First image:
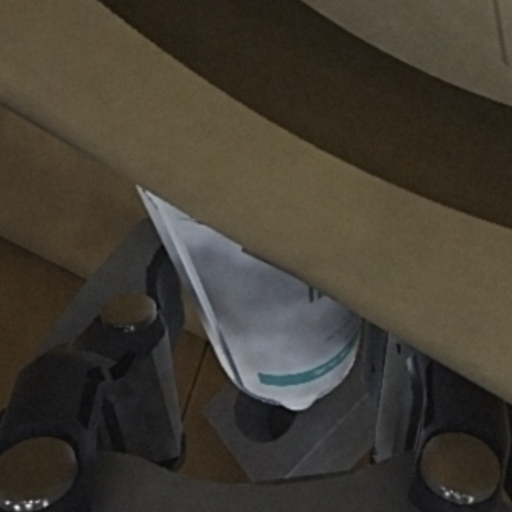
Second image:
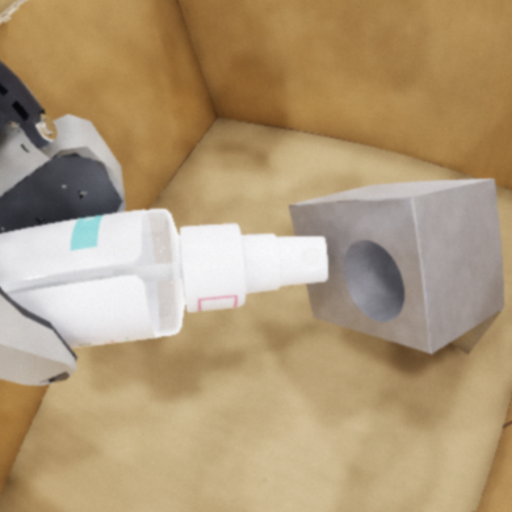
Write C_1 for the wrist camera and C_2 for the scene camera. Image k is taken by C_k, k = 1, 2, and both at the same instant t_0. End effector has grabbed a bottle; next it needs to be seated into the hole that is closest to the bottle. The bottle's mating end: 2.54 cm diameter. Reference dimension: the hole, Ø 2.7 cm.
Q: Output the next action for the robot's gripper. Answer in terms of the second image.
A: Swing the bottle's back end 17 degrees down in the image and 16 degrees toward the camera, pivoting on its leading end. Shift the bottle 12 mm down in the image and 11 mm toward the camera. Then slide it straight in.

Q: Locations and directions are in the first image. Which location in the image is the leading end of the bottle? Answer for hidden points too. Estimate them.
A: x=297, y=390

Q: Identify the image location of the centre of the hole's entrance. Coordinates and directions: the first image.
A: x=265, y=406

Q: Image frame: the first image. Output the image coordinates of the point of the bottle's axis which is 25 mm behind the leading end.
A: x=293, y=367

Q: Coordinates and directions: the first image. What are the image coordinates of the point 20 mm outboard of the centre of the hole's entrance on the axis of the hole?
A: x=238, y=395

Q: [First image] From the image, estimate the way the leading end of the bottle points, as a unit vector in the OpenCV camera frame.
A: [0.01, 0.43, 0.90]

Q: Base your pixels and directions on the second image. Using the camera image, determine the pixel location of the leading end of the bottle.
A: x=324, y=258

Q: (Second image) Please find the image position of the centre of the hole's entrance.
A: x=372, y=281

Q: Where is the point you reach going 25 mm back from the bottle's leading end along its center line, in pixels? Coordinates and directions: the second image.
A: x=247, y=264

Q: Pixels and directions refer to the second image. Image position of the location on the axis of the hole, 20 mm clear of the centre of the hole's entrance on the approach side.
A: x=322, y=302

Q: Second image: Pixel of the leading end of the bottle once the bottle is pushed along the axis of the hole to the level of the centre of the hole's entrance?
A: x=339, y=253

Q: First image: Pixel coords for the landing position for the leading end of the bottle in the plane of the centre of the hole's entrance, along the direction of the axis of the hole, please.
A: x=304, y=394

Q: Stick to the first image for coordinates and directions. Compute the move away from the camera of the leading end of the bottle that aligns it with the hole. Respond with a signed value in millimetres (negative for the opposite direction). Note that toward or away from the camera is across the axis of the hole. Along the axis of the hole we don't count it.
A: +13

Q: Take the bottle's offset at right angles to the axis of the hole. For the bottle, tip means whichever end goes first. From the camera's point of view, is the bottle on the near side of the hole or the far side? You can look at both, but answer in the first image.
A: The near side.
